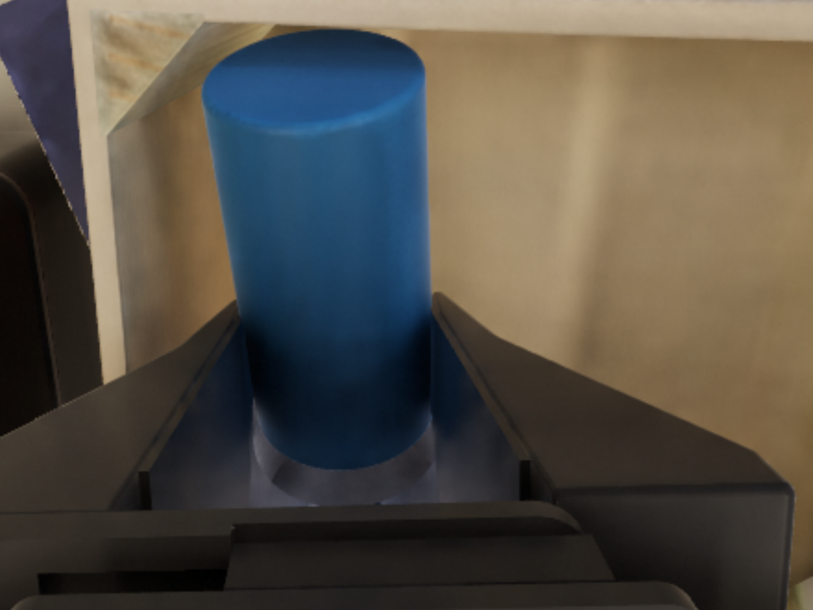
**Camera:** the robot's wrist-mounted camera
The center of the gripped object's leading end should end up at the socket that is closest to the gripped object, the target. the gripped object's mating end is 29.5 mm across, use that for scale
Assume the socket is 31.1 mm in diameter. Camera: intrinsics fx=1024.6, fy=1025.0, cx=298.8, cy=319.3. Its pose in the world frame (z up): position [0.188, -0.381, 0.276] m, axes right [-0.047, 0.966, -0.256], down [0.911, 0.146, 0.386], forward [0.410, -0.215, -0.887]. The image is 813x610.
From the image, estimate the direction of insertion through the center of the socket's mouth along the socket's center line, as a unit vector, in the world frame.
[0.94, 0.07, -0.33]
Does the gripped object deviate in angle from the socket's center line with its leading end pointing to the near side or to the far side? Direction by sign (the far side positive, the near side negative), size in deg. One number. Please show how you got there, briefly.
If it were straight, the gripped object would be seen about 43° from end-on
It's seen about 47° from end-on
Its tail end leans 47 - 43 = 4° to the far side, so its leading end points to the near side
Final answer: -4
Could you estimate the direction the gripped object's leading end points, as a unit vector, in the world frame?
[0.96, 0.08, -0.27]
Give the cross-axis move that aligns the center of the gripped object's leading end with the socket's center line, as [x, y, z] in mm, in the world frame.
[1.0, 0.7, 2.8]
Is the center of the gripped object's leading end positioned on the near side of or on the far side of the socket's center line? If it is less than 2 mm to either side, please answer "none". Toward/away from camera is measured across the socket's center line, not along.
far side
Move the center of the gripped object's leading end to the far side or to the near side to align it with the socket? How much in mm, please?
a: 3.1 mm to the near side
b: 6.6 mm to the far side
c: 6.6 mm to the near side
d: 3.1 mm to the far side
a
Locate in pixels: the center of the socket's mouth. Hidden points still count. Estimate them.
(346, 432)
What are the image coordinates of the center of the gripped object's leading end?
(345, 408)
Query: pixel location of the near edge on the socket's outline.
(355, 507)
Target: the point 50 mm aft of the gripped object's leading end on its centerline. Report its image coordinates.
(318, 142)
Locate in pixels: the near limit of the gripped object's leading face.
(352, 473)
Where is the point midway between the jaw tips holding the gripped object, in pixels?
(345, 333)
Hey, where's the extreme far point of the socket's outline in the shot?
(339, 366)
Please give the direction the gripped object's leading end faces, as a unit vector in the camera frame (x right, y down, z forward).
[0.10, 0.78, 0.62]
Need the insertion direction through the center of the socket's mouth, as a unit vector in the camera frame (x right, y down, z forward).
[0.10, 0.74, 0.67]
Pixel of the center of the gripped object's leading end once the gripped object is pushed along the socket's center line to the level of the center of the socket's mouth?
(346, 418)
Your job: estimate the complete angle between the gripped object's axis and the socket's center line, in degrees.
4°
